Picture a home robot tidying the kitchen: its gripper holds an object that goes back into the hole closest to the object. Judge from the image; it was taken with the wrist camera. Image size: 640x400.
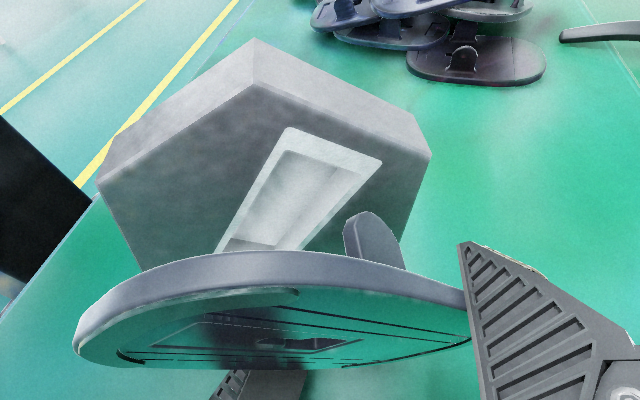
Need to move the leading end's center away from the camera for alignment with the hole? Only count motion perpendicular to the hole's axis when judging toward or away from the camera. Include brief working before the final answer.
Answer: Leading end at (298, 252), hole at (279, 224)
Gap along the axis ≈ 14.3 mm
Pushed straight in, it lands at (296, 218)
Its miss has a component of 4.7 px towards the camera
Scale that way ≈ 1.57 px/mm
Offset = 4.7 / 1.57 = 3.0 mm
Answer: Yes
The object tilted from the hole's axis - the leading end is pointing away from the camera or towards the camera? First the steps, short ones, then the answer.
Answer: Leading end at (298, 252)
20 mm back along its center line: (303, 313)
If it were straight, that would be at (303, 311)
The difference has a component of 1.9 px away from the camera
At about 1.18 px/mm, that's 1.9 / 1.18 = 1.6 mm
Its tail end leans asin(1.6 / 20) = 5° that way, so its leading end points towards the camera
Answer: Towards
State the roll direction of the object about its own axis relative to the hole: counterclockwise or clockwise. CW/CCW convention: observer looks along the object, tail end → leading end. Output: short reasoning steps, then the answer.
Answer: Across its leading end, its midline runs from (288, 249) to (309, 255)
Matched to the hole, that would run from (285, 250) to (311, 254)
So it's rolled about 15° clockwise
Answer: Clockwise
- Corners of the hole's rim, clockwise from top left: (285, 148), (362, 174), (275, 270), (215, 261)
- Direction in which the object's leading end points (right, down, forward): [-0.11, -0.82, 0.56]
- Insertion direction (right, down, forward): [-0.11, -0.77, 0.62]
